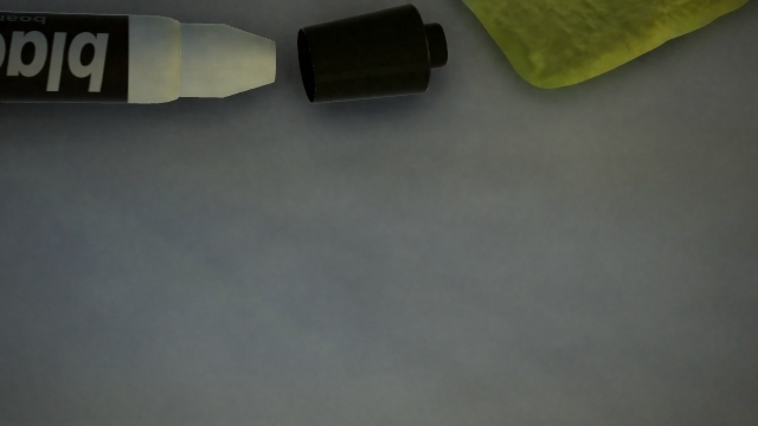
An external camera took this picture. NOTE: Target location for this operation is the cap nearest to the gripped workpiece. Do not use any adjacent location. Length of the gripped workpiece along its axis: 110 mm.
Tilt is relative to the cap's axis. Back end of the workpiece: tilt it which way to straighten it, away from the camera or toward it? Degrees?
Toward the camera, 5°
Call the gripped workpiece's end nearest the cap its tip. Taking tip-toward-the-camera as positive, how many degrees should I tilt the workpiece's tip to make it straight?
-5 degrees
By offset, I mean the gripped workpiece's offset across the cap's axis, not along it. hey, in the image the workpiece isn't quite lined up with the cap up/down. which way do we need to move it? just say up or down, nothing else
down
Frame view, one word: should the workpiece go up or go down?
down
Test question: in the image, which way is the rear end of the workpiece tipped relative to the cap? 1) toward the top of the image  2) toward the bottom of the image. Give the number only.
1
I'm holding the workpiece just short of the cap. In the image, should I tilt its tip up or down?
Up
